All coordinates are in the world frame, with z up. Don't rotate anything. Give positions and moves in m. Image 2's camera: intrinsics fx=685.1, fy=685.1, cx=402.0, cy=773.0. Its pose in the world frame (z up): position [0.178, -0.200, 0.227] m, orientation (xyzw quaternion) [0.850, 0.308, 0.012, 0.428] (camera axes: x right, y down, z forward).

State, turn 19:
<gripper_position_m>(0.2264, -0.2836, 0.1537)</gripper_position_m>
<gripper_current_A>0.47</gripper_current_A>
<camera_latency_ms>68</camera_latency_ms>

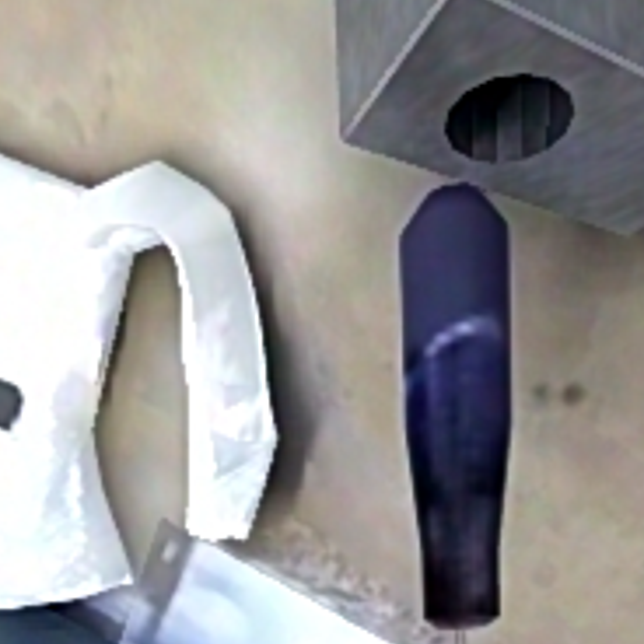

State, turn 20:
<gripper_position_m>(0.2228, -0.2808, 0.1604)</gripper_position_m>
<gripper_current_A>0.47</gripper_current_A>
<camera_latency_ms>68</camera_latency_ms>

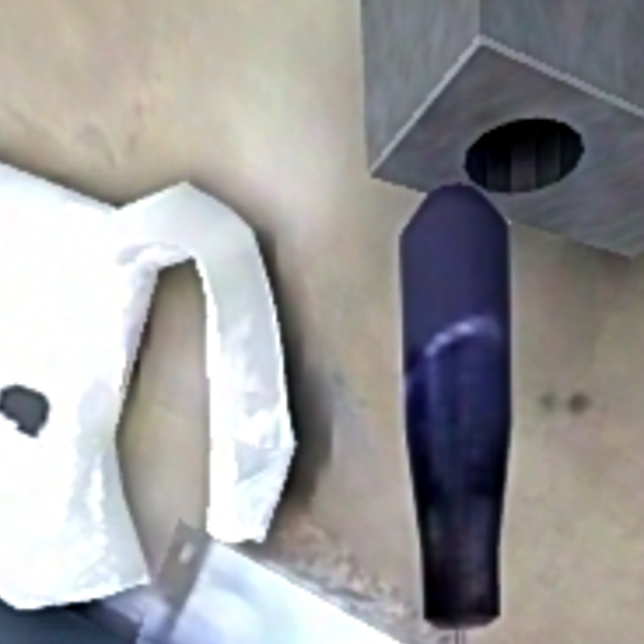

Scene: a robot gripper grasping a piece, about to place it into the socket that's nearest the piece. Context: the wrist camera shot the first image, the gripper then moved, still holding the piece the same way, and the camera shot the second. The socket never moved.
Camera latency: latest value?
68 ms
